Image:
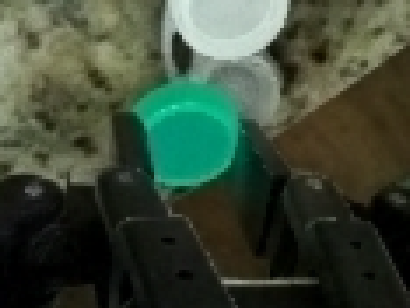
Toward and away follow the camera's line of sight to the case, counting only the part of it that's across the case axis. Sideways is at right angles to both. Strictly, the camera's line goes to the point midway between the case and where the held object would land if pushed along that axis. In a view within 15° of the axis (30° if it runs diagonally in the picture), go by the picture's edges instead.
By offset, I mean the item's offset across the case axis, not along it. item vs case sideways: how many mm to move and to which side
16.5 mm, right

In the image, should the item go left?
No
